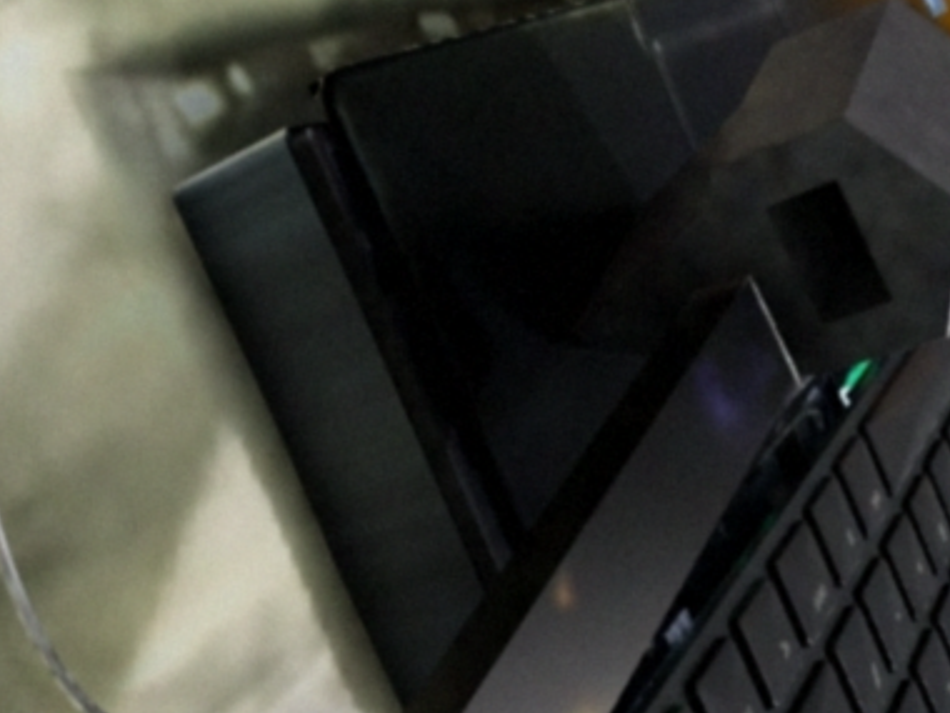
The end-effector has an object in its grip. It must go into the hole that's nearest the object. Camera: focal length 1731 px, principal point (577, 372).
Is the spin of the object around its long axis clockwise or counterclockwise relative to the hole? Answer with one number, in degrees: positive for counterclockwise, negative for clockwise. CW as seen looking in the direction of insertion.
-1
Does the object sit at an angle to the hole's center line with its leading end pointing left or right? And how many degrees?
right, 7 deg
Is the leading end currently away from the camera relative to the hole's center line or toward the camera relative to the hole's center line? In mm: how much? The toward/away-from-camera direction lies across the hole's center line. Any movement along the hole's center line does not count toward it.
away, 10.8 mm
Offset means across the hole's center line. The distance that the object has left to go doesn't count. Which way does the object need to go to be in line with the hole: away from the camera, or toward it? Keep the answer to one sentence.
It needs to go toward the camera.
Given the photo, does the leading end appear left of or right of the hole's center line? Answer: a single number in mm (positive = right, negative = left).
-5.7
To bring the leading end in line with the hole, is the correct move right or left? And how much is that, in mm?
right, 5.7 mm
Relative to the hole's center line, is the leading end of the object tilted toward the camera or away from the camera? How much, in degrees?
toward, 9 deg
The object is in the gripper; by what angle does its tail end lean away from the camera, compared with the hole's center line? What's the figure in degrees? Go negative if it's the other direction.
9
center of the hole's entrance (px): (829, 254)
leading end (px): (750, 335)
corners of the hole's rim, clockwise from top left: (762, 205), (835, 179), (894, 301), (822, 325)
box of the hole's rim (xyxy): [762, 179, 894, 325]
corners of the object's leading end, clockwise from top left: (693, 288), (749, 274), (806, 383), (750, 394)
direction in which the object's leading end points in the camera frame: [0.42, -0.58, 0.70]
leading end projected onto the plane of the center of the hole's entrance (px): (761, 308)
